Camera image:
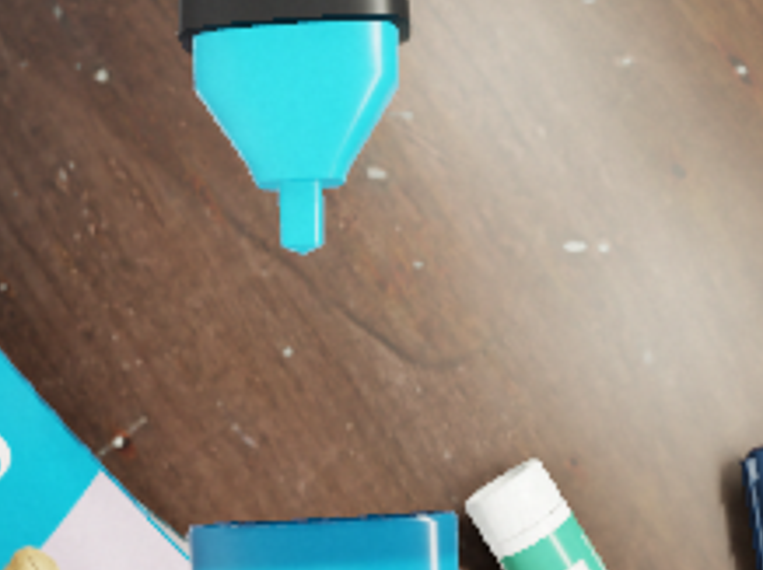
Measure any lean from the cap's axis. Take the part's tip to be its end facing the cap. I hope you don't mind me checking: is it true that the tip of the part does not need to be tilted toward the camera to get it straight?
No
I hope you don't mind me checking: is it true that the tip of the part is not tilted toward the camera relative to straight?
Yes
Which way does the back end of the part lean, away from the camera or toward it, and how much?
Toward the camera, 6.6 degrees.
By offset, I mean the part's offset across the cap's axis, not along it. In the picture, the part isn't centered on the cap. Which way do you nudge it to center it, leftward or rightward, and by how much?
Rightward, 0.6 mm
